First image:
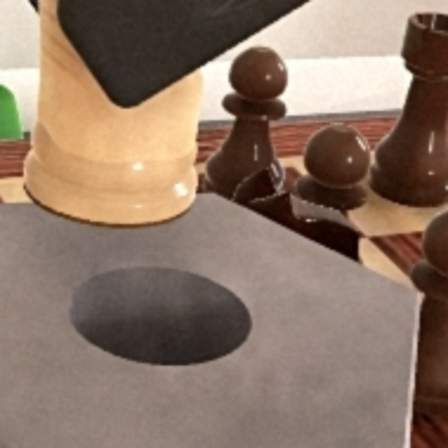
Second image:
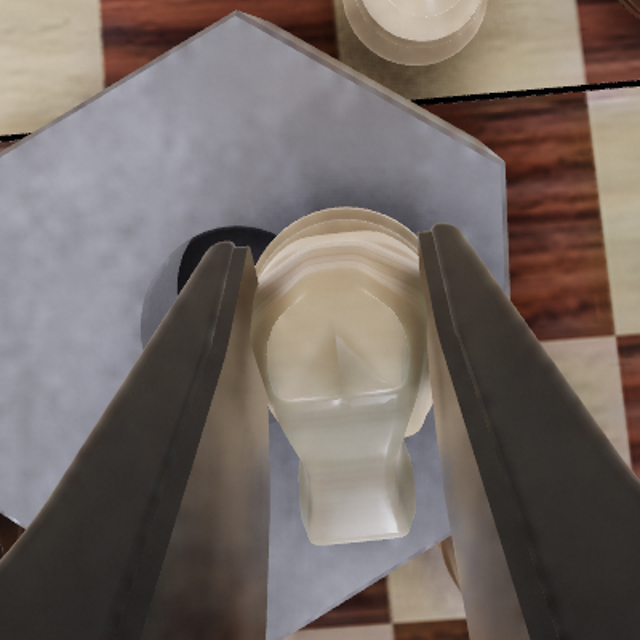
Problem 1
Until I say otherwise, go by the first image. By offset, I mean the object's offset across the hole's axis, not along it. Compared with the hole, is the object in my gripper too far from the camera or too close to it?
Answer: It's too far from the camera.
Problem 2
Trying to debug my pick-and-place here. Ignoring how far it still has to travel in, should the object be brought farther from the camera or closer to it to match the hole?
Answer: Closer
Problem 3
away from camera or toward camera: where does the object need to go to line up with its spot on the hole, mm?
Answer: toward camera, 9.2 mm
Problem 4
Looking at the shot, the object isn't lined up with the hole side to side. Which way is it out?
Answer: Left
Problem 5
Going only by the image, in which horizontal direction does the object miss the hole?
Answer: Leftward
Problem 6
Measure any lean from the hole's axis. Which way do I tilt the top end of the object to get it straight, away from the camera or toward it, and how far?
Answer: Toward the camera, 2 degrees
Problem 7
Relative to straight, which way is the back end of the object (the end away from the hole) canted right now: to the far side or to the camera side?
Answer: Far side
